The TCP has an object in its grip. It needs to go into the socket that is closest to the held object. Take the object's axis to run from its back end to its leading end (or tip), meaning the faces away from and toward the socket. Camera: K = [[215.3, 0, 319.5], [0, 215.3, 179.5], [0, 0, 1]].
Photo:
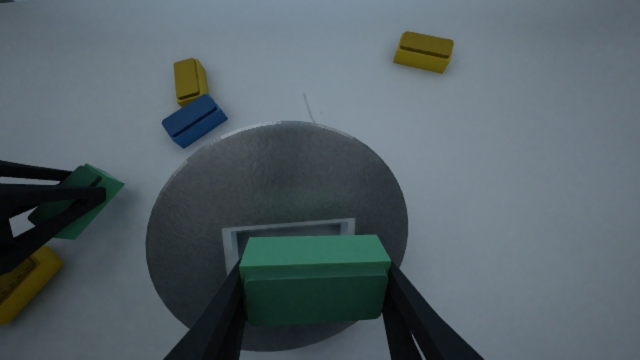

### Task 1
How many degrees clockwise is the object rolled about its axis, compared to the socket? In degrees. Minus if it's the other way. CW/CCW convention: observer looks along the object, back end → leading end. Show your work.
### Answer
Across its leading end, its midline runs from (251, 263) to (372, 259)
Matched to the socket, that would run from (251, 263) to (373, 258)
So it's rolled about 0°
=> 0

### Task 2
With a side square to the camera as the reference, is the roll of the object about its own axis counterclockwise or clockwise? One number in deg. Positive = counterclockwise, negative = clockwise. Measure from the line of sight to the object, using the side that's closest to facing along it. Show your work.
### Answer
Across its leading end, its midline runs from (251, 263) to (372, 259)
Square to the camera, that would run from (252, 268) to (373, 254)
So it's rolled about 6° clockwise
=> -6

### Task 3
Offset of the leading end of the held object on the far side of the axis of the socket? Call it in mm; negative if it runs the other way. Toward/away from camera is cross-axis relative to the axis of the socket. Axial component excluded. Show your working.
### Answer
Leading end at (313, 261), socket at (293, 253)
Gap along the axis ≈ 18.0 mm
Pushed straight in, it lands at (308, 242)
Its miss has a component of 6.4 px toward the camera
Scale that way ≈ 1.44 px/mm
Offset = 6.4 / 1.44 = 4.4 mm
=> -4.4

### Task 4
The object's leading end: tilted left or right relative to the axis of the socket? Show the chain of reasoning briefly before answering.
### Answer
Leading end at (313, 261)
20 mm back along its center line: (316, 293)
If it were straight, that would be at (322, 289)
The difference has a component of 6.0 px left
At about 2.31 px/mm, that's 6.0 / 2.31 = 2.6 mm
Its back end leans asin(2.6 / 20) = 7° that way, so its leading end points right
=> Right

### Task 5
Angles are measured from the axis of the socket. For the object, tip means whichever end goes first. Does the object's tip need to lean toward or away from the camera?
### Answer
It needs to lean away from the camera.

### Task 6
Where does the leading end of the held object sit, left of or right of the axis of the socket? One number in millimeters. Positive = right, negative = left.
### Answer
10.3

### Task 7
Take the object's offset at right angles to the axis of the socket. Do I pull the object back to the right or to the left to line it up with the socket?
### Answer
left

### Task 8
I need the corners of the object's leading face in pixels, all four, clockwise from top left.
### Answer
(249, 237), (376, 234), (369, 281), (253, 286)

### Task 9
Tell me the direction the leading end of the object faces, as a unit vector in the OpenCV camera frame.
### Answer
[-0.09, -0.36, 0.93]

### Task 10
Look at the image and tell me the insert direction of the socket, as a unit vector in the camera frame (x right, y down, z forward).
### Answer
[-0.20, -0.26, 0.94]

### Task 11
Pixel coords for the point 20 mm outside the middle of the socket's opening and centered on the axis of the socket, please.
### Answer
(296, 275)

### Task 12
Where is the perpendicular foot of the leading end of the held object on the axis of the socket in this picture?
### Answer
(296, 273)
